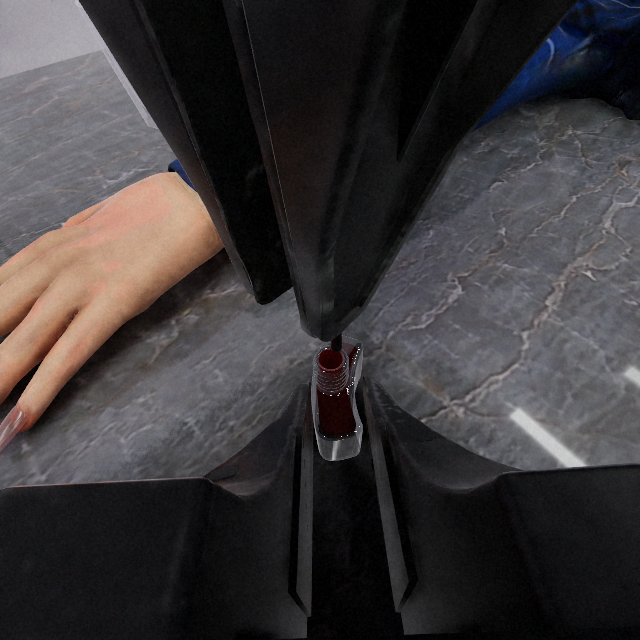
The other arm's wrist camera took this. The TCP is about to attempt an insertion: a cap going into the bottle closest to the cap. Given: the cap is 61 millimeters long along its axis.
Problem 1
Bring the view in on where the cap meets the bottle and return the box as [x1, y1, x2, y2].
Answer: [280, 300, 380, 400]
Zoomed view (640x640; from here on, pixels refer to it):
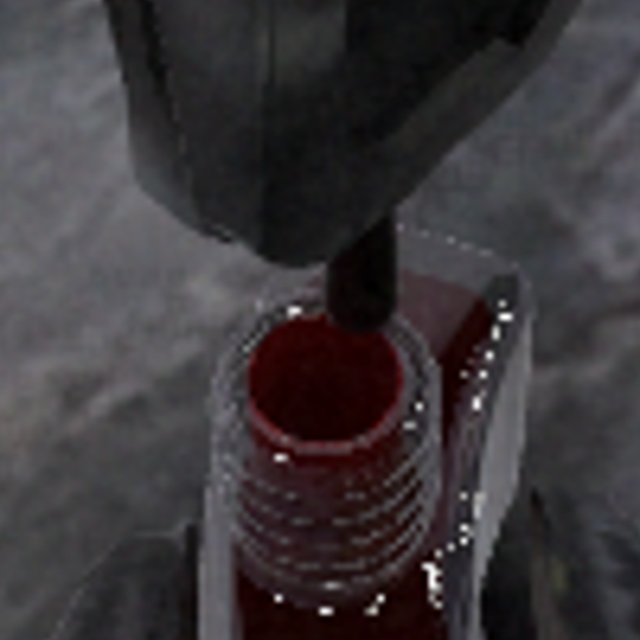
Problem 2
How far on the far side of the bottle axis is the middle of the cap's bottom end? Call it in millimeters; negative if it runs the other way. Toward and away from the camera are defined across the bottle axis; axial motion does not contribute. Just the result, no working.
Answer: +2.5
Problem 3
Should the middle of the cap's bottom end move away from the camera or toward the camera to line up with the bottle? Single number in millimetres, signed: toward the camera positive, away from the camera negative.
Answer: +2.5
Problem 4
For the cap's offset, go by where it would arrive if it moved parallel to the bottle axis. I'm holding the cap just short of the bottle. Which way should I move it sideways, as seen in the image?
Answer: Left.
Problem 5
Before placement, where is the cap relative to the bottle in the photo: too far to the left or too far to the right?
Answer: It's too far to the right.
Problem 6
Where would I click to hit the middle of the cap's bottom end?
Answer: [359, 311]
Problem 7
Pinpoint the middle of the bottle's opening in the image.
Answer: [324, 376]
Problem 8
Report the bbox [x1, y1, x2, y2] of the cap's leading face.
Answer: [321, 280, 398, 343]
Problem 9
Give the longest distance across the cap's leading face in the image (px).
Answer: 77 px
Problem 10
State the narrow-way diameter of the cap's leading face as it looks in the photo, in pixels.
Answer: 63 px
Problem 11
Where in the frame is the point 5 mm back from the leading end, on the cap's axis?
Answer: [362, 253]
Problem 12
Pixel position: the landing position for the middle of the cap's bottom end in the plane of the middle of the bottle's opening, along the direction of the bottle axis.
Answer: [361, 331]
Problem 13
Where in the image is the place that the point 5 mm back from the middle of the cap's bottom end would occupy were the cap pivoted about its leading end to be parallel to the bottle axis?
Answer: [355, 256]
